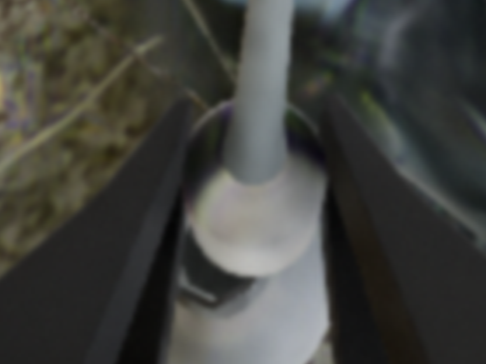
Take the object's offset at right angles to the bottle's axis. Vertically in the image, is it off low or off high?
High
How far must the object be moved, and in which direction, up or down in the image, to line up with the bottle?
7.3 mm down
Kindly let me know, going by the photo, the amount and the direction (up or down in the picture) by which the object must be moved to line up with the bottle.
Down, 7.3 mm
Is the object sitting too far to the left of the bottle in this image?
No
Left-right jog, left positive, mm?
7.8 mm
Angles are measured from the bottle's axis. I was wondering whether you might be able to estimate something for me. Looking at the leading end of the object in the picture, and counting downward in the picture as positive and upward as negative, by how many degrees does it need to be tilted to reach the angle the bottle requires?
-11°
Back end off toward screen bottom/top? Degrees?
Toward screen top, 11°
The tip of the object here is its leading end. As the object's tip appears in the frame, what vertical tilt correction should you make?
Tip tilted up
